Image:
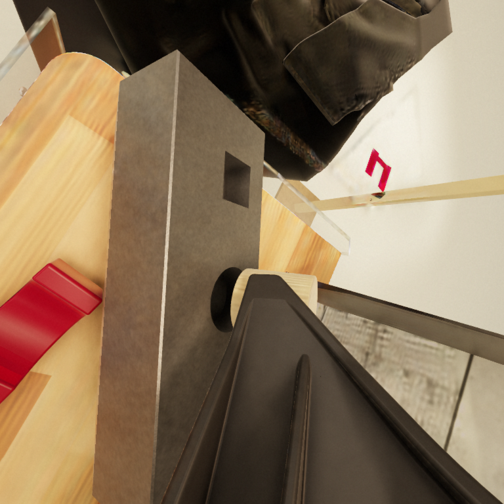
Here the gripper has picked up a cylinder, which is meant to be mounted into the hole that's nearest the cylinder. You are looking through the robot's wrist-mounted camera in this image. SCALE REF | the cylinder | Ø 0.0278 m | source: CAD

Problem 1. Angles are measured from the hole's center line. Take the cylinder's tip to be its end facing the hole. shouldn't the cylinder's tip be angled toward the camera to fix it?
no
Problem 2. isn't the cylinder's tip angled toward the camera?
yes
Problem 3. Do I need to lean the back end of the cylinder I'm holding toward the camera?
Yes.
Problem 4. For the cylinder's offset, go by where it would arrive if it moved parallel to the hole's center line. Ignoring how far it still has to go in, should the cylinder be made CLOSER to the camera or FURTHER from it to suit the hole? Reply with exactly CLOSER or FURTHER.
CLOSER
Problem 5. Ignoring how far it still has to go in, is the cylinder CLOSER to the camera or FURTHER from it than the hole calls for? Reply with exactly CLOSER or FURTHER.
FURTHER
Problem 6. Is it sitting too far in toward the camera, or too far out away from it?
Too far out away from it
